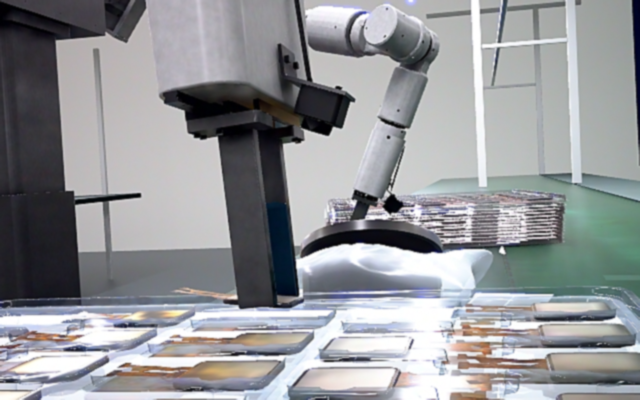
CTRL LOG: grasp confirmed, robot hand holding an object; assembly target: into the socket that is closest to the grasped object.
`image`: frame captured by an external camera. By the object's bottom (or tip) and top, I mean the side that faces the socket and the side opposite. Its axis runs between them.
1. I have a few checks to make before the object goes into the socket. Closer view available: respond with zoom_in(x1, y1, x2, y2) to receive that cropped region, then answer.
zoom_in(180, 150, 430, 400)
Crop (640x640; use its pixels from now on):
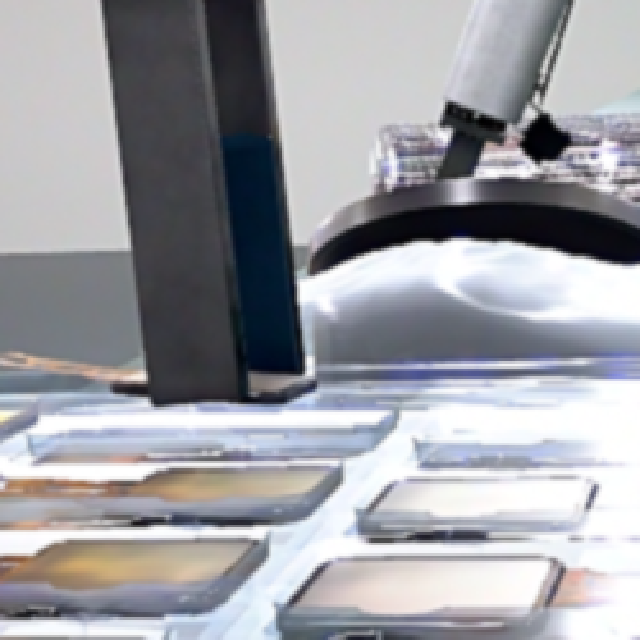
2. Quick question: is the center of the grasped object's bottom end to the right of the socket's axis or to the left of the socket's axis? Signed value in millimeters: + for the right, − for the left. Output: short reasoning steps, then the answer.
Bottom at [215, 391], socket at [213, 417]
Gap along the axis ≈ 5.0 mm
Pushed straight in, it lands at [217, 414]
Its miss has a component of 3.5 px to the right
Scale that way ≈ 4.74 px/mm
Offset = 3.5 / 4.74 = 0.7 mm
Answer: +0.7
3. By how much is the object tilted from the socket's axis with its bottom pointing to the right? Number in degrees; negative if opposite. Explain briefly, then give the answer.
Bottom at [215, 391]
10 mm back along its center line: [217, 344]
If it were straight, that would be at [213, 344]
The difference has a component of 4.6 px to the right
At about 4.72 px/mm, that's 4.6 / 4.72 = 1.0 mm
Its top leans asin(1.0 / 10) = 6° that way, so its bottom points to the left
Answer: -6
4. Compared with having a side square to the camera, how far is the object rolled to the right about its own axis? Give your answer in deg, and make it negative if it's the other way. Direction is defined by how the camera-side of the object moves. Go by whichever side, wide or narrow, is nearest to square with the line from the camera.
-17
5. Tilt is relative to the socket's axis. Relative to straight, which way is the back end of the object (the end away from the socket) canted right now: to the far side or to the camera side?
Far side
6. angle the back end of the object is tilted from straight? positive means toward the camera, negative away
-2°
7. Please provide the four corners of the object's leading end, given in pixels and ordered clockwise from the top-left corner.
[101, 394], [157, 376], [323, 388], [280, 408]
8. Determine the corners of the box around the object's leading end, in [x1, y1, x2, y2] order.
[101, 376, 323, 408]
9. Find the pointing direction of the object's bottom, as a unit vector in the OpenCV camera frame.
[-0.04, 1.00, 0.00]
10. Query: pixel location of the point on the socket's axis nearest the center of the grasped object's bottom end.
[212, 394]
